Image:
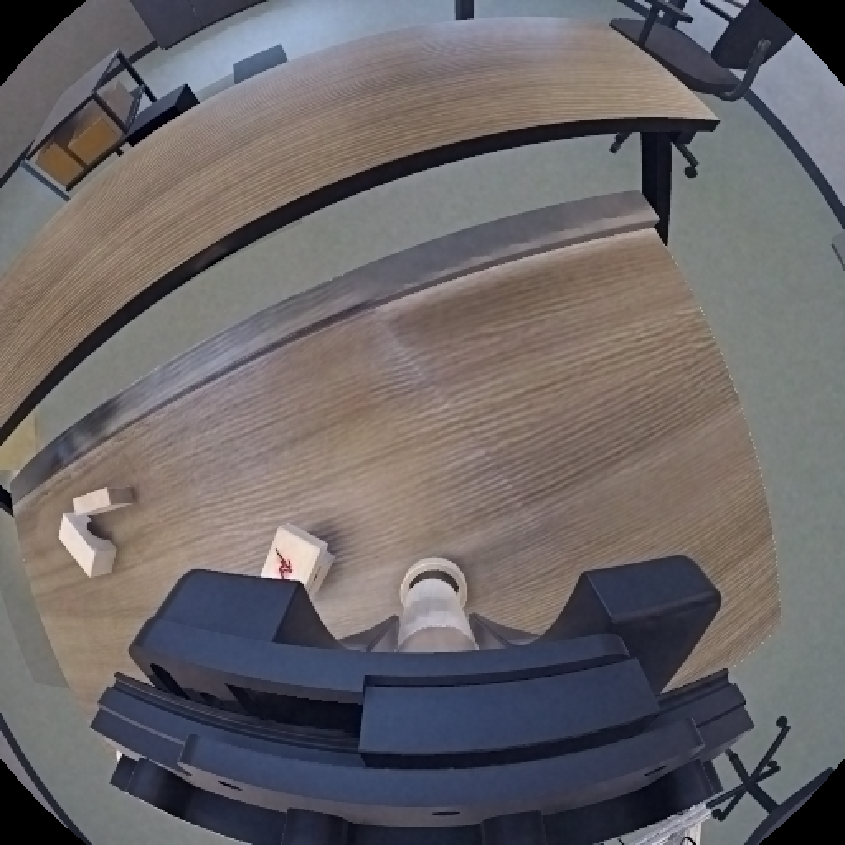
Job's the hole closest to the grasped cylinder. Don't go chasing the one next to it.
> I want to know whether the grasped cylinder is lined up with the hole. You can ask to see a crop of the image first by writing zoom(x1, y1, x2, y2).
zoom(300, 550, 500, 750)
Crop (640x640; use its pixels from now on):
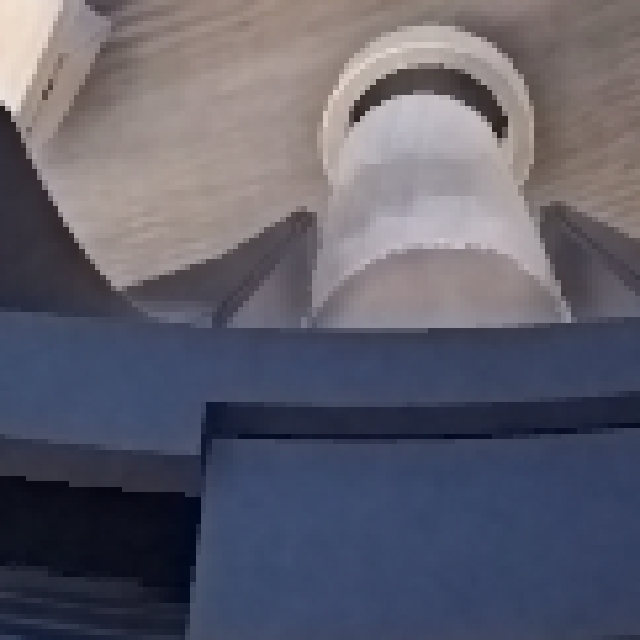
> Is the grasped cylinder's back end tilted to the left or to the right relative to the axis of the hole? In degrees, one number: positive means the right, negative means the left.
+2.5
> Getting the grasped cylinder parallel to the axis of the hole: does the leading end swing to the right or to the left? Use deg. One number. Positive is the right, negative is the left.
+2.5
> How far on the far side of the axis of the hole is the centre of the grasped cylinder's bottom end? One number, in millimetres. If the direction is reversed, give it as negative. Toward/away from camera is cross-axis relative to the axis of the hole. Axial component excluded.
-2
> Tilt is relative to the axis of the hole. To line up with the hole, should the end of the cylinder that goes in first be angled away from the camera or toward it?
toward
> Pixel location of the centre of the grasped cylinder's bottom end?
[421, 173]
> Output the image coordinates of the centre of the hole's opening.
[426, 143]
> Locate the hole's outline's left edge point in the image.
[341, 135]
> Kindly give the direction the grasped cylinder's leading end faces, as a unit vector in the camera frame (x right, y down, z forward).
[0.01, 0.24, 0.97]
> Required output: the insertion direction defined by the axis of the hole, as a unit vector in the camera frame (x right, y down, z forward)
[0.06, 0.12, 0.99]
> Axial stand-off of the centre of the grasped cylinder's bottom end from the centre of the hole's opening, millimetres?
Unclear from this far: about 1 to 26 mm. A closer look would settle it.
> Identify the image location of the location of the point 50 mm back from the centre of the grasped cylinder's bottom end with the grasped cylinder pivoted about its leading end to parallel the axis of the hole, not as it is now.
[408, 294]
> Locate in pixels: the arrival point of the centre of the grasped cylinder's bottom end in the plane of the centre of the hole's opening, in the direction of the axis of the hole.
[425, 135]
